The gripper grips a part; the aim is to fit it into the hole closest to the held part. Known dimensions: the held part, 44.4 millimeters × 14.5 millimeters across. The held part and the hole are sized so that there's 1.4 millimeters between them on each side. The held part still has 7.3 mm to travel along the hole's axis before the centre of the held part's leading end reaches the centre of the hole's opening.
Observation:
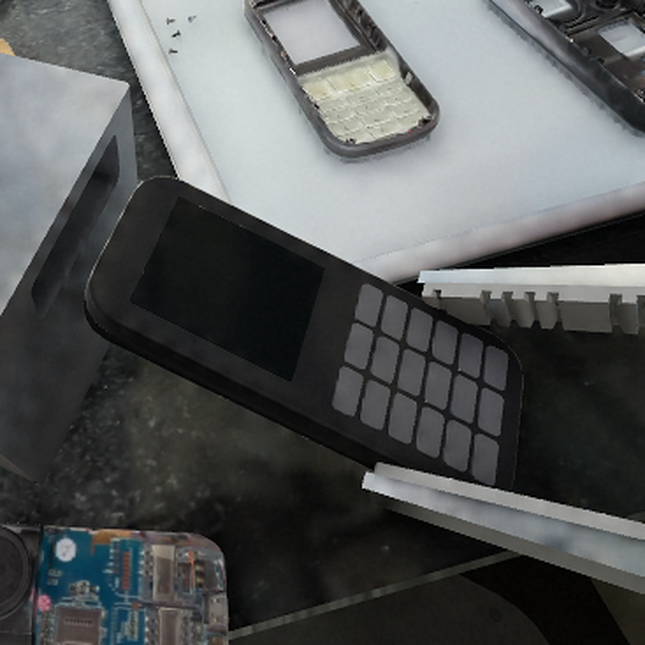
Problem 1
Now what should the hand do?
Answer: Swing the part's back end 8° up in the image and 15° closer to the camera, pivoting on its leading end. Roll it 7° counterclockwise, as seen from its back end. Move the part 1.1 mm up in the image and 2.9 mm closer to the camera. Then push it straight in.
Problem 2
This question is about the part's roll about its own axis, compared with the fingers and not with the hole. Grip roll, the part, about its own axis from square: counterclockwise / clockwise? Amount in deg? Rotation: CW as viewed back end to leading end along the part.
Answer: 7° clockwise
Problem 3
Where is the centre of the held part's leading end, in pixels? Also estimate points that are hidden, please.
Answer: (108, 240)
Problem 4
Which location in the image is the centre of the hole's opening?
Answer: (79, 225)
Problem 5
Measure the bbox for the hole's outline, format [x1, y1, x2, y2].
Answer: [27, 131, 121, 322]
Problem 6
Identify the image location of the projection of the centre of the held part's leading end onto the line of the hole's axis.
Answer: (106, 234)
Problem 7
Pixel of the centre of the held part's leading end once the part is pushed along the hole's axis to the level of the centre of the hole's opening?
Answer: (81, 231)
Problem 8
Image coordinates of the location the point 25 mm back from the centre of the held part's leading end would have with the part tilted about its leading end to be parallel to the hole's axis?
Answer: (206, 272)
